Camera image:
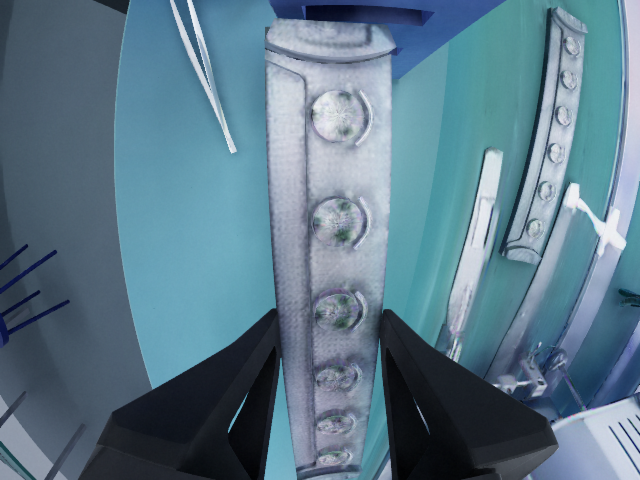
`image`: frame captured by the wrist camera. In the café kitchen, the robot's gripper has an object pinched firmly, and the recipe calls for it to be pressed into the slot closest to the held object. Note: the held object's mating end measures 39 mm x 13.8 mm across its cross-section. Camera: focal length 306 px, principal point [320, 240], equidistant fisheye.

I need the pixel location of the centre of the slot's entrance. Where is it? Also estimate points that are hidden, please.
[367, 14]
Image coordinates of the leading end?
[328, 26]
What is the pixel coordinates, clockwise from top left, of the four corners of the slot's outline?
[301, 5], [435, 12], [422, 26], [305, 22]
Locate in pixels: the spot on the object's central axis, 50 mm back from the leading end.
[330, 181]
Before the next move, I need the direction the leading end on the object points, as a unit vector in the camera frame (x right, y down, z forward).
[-0.01, -0.95, -0.32]
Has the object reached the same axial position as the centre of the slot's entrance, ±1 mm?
No
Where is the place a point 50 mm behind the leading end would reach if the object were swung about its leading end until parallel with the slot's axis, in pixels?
[330, 180]
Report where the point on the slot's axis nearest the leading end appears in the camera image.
[367, 27]
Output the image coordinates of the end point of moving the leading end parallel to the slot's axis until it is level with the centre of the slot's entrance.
[328, 13]
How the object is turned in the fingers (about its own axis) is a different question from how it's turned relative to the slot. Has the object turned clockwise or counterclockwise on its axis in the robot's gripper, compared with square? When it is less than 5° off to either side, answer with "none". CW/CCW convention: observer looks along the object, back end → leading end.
Clockwise
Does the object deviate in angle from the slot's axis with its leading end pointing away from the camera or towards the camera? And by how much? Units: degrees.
Away, 1°
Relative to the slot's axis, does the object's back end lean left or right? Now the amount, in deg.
0°
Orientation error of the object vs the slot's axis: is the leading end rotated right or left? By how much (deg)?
0°
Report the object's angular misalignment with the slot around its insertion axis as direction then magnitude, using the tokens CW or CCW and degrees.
CW 11
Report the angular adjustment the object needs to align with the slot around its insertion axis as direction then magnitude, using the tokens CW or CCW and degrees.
CCW 11
